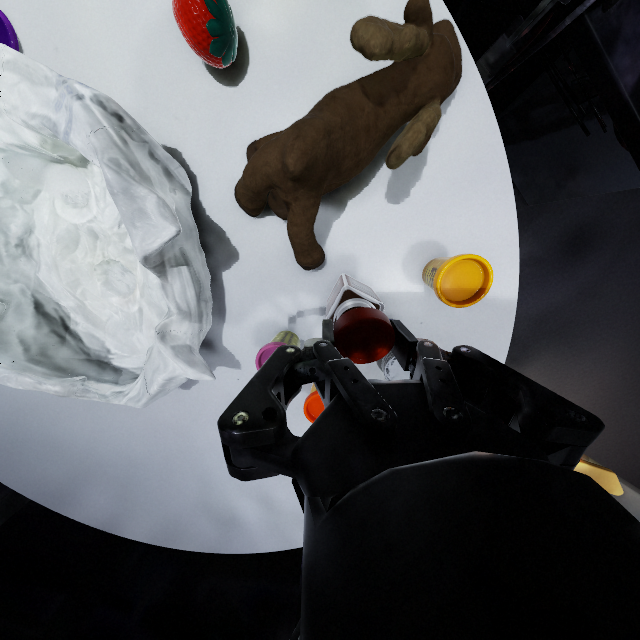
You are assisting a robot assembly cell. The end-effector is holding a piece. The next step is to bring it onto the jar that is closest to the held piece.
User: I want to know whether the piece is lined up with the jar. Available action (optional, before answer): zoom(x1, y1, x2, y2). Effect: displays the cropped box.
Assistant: zoom(310, 280, 420, 390)
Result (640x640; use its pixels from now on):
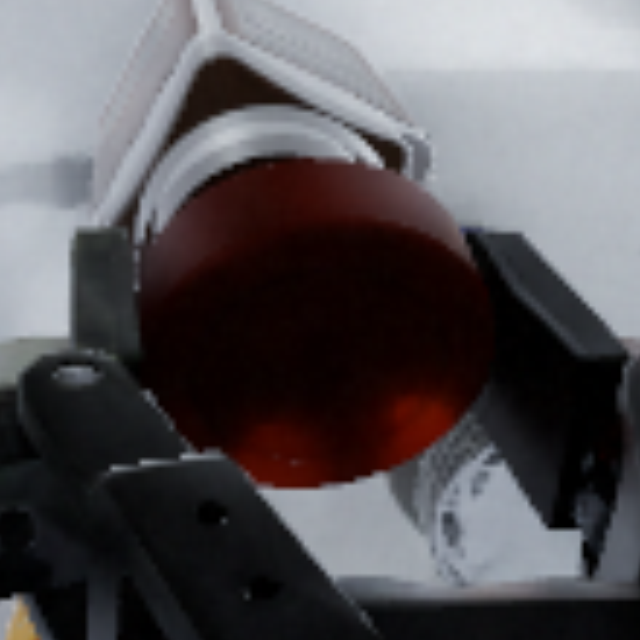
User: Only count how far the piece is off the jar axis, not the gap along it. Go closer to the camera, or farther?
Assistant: Closer.
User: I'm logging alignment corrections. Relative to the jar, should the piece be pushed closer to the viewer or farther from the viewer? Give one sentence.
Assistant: It should be pushed closer to the viewer.
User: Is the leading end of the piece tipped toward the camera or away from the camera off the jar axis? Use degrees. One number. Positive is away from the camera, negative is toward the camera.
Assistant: -16
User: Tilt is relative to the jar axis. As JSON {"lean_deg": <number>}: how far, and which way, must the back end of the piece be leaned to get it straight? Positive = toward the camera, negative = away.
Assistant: {"lean_deg": 16}
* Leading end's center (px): (298, 299)
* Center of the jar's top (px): (277, 270)
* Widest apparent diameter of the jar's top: 283 px
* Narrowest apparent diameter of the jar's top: 258 px
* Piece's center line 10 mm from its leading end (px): (312, 349)
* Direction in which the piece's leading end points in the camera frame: [-0.02, -0.59, 0.81]
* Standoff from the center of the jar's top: 8 mm
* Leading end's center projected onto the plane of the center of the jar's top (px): (291, 276)
